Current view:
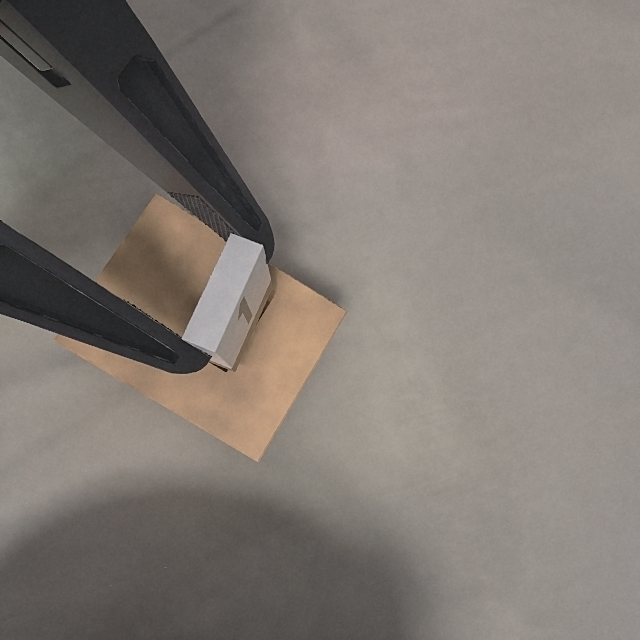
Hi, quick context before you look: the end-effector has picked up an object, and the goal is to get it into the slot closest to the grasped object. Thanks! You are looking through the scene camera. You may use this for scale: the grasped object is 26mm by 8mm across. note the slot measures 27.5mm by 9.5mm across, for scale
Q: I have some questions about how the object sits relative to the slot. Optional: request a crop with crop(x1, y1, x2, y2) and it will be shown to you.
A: crop(170, 190, 390, 410)
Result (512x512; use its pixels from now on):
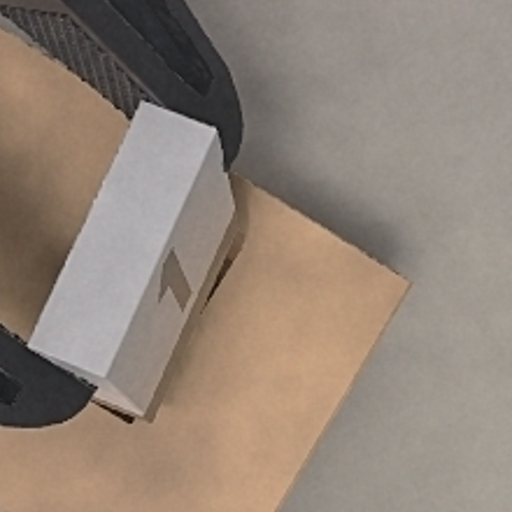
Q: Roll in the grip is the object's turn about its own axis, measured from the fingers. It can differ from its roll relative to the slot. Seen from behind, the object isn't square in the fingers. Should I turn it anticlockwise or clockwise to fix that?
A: clockwise
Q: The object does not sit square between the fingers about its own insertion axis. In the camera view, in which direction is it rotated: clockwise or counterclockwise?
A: Counterclockwise
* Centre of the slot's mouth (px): x=158, y=309
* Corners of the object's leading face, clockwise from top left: x=181, y=205, x=239, y=228, x=153, y=425, x=93, y=400
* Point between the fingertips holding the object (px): x=135, y=266
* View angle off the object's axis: 14°
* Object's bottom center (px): x=167, y=313
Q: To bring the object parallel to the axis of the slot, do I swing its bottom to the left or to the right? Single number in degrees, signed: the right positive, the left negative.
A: -8
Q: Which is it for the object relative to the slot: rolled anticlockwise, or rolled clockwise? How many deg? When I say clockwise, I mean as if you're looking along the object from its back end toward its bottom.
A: Anticlockwise, 8°
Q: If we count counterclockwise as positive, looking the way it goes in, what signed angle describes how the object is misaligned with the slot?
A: 8°
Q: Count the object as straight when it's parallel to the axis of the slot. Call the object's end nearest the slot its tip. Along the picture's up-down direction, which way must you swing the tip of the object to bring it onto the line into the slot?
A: Upward
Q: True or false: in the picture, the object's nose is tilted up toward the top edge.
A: False
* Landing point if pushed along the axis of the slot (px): x=166, y=319
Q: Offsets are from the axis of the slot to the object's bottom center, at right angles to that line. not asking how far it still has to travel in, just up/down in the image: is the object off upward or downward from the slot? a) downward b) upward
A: a
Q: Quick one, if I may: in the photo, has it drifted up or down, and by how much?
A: Down, 1.1 mm
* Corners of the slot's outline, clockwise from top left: x=184, y=197, x=248, y=237, x=131, y=425, x=63, y=384
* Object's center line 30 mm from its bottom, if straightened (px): x=172, y=275
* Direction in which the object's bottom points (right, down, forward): [-0.02, 0.22, 0.98]
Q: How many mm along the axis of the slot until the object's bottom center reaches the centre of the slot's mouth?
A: Can't tell exactly from nearly end-on: roughly 3 to 20 mm. A look from the side would help.
